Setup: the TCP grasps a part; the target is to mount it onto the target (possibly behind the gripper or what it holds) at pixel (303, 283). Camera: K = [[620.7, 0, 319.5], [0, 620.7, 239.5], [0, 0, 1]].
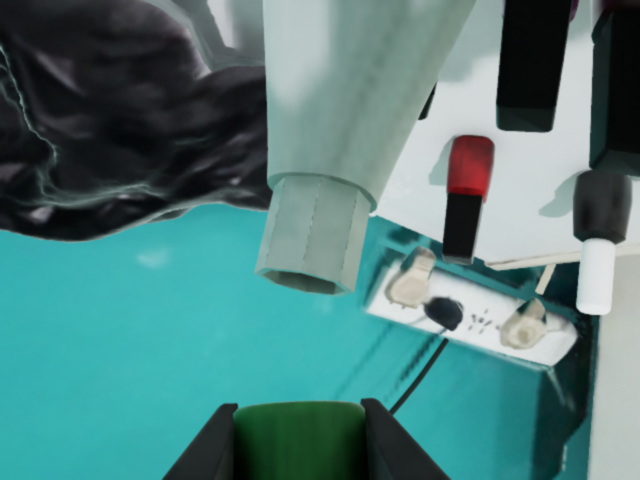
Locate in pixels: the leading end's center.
[298, 406]

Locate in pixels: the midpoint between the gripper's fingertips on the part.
[299, 427]

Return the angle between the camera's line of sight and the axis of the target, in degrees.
78.4

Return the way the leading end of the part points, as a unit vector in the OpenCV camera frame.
[-0.04, -0.94, 0.34]

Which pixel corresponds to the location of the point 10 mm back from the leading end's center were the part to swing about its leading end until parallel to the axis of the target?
[286, 466]

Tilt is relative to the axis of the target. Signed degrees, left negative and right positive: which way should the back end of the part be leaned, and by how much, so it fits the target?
-13.6°

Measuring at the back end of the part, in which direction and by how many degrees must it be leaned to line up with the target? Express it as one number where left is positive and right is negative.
+13.6°

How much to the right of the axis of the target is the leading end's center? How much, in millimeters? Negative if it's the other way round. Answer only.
+3.6

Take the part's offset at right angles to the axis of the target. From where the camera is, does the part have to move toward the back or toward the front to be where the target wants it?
front

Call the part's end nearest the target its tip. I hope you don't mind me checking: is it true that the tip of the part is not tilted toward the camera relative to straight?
Yes

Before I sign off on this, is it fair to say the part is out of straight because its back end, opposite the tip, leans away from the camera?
No
